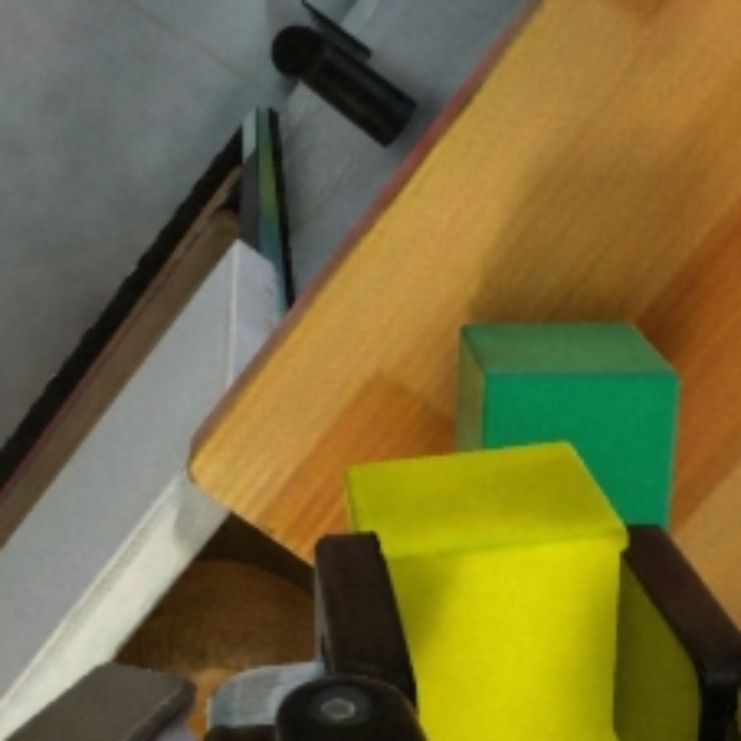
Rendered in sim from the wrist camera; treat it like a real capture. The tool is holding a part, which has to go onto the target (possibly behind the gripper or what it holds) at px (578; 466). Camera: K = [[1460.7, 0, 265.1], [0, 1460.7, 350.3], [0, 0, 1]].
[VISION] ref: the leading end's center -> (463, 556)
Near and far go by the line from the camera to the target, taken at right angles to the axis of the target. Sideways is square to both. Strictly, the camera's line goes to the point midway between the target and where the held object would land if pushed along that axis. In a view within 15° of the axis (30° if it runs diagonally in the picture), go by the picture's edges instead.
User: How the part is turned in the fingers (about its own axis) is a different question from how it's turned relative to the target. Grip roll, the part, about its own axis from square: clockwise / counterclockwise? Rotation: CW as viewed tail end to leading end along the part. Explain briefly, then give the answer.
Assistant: Across its leading end, its midline runs from (352, 568) to (576, 543)
Square in the fingers, that would run from (351, 559) to (576, 552)
So it's rolled about 5° counterclockwise
Answer: counterclockwise

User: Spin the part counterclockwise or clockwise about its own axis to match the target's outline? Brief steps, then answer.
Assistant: Across its leading end, its midline runs from (352, 568) to (576, 543)
Matched to the target, that would run from (351, 557) to (575, 554)
So it's rolled about 6° counterclockwise
Answer: clockwise

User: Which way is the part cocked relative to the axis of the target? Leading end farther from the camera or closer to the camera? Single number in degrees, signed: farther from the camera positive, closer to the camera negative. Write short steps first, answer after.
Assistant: If it were straight, the part would be seen about 26° from end-on
It's seen about 26° from end-on
Its tail end leans 26 - 26 = 0°
Answer: 0

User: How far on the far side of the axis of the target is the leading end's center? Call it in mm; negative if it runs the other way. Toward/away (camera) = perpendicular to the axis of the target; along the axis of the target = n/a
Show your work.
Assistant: Leading end at (463, 556), target at (578, 466)
Gap along the axis ≈ 32.1 mm
Pushed straight on, it lands at (434, 466)
Its miss has a component of 58.3 px closer to the camera
Scale that way ≈ 6.14 px/mm
Offset = 58.3 / 6.14 = 9.5 mm
Answer: -9.5

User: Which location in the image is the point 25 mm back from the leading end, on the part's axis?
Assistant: (498, 647)

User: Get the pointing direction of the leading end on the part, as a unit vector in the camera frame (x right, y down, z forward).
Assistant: [-0.02, -0.28, 0.96]

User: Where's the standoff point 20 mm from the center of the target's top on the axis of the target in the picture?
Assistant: (609, 519)

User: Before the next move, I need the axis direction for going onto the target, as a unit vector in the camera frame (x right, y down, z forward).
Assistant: [-0.01, -0.29, 0.96]

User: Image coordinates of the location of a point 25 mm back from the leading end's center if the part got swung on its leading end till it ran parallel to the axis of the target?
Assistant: (494, 648)

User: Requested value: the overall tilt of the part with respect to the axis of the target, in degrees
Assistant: 1°
